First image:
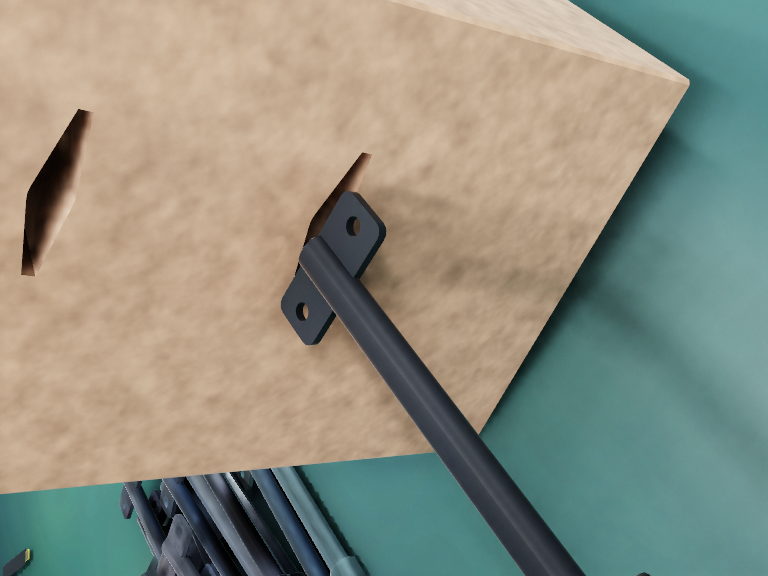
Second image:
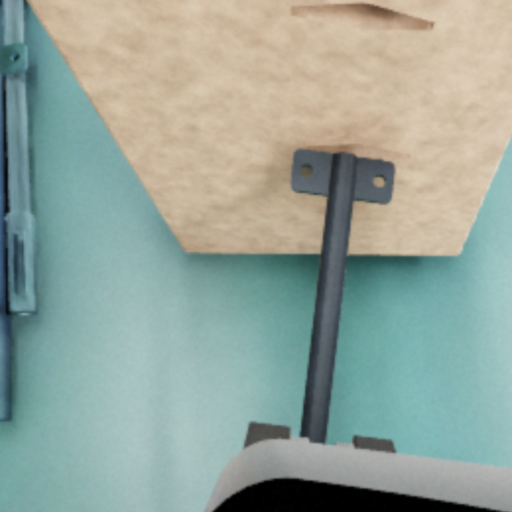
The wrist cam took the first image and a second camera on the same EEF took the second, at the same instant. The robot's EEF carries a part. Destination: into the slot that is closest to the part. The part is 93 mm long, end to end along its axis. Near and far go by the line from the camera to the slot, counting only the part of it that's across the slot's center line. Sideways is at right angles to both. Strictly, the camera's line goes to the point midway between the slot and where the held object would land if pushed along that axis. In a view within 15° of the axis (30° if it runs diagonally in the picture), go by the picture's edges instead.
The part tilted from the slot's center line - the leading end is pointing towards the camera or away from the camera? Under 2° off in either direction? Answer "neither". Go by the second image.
towards

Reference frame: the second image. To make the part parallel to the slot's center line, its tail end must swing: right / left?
right

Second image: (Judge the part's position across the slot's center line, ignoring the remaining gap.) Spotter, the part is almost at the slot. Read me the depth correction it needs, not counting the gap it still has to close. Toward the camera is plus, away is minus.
-2.1 mm

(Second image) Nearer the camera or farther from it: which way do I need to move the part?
Farther from it.

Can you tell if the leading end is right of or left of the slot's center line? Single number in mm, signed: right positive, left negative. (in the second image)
-2.3

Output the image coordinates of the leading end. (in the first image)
[311, 248]

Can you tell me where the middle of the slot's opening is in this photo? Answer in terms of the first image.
[327, 222]

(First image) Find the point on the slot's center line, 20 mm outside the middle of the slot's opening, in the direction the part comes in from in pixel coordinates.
[402, 335]

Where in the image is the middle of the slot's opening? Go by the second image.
[358, 151]

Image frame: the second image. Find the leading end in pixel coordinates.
[345, 155]

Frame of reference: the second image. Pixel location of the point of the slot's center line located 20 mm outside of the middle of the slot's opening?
[357, 255]

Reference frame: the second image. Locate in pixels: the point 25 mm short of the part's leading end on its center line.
[329, 296]

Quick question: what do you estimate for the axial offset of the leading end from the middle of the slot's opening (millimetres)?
2.2

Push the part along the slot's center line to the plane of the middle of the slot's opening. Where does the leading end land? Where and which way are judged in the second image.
[345, 144]

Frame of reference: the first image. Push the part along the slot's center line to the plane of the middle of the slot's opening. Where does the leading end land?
[305, 238]
